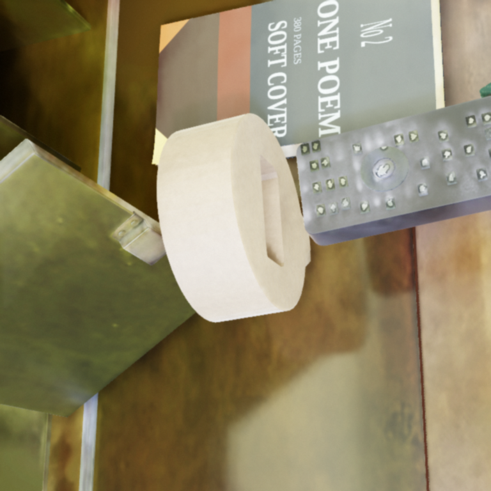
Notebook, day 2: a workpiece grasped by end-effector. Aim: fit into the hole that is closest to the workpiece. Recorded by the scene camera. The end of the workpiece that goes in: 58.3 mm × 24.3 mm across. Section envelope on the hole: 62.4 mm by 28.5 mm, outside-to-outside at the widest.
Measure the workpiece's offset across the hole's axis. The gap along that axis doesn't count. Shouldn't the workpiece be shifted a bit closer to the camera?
Yes
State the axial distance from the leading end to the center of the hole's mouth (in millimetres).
20 mm
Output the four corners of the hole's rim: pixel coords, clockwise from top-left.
(259, 153), (277, 170), (284, 269), (266, 256)
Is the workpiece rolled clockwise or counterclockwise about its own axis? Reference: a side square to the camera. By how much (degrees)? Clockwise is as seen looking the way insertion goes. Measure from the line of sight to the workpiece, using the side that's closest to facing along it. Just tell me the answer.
clockwise, 26 degrees
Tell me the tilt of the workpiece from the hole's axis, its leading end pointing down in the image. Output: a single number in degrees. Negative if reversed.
1
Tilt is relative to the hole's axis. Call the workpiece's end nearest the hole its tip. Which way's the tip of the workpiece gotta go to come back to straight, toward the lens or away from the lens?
Away
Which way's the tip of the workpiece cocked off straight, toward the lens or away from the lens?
Toward
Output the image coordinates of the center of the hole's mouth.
(272, 211)
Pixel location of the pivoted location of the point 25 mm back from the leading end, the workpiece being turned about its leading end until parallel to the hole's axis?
(346, 188)
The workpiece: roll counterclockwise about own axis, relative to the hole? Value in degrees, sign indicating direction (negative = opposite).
-3
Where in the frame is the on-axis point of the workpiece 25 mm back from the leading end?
(347, 187)
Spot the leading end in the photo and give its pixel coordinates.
(305, 196)
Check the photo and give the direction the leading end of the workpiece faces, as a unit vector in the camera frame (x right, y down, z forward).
[-0.93, 0.21, 0.30]
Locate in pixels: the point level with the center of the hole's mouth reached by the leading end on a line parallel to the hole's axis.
(273, 203)
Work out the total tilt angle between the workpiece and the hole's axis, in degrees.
3 degrees
